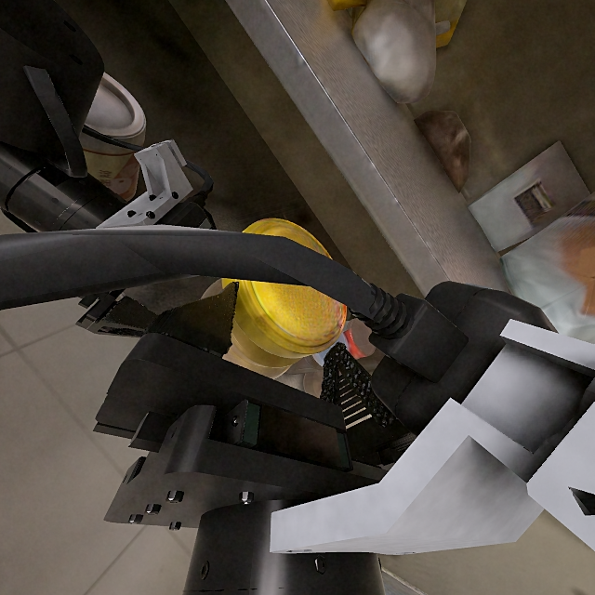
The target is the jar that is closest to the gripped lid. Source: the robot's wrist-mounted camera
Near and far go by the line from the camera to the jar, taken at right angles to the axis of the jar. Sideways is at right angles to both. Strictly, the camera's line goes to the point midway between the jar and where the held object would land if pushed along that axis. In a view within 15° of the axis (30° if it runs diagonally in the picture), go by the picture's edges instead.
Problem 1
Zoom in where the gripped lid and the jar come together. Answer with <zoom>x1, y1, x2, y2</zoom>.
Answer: <zoom>110, 190, 370, 450</zoom>
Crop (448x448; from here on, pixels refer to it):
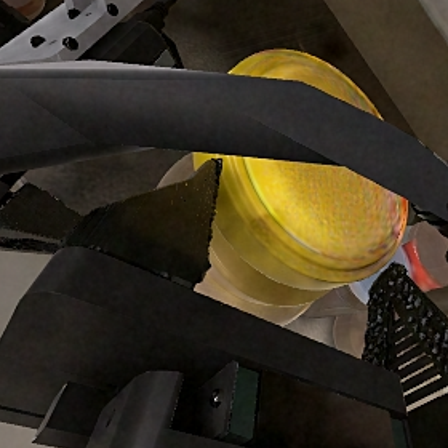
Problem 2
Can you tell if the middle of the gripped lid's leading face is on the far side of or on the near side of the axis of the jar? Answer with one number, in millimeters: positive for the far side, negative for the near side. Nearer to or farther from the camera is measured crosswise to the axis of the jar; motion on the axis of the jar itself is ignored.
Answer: -3.9
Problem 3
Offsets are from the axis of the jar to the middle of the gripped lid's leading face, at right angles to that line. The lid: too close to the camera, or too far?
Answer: Too close
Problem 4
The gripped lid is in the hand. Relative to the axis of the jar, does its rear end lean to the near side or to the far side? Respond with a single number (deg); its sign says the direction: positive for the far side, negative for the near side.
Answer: 1
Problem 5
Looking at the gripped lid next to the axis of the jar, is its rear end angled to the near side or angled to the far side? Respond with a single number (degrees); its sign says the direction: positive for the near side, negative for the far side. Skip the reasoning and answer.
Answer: -1
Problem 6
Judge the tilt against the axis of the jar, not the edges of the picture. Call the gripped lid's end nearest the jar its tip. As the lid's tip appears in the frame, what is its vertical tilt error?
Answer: Tip tilted up
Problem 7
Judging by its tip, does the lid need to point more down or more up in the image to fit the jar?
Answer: down
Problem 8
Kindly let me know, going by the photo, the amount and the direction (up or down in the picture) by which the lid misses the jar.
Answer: Up, 10.6 mm
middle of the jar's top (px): (287, 207)
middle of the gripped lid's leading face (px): (306, 171)
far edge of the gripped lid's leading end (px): (364, 135)
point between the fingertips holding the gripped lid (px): (306, 227)
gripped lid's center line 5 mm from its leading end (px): (312, 167)
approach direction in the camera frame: [-0.60, 0.36, 0.72]
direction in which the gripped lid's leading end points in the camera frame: [-0.63, 0.32, 0.70]
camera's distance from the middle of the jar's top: 21.6 cm
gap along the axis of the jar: 35.0 mm
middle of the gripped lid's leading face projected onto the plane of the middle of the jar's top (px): (272, 194)
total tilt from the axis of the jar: 3 degrees
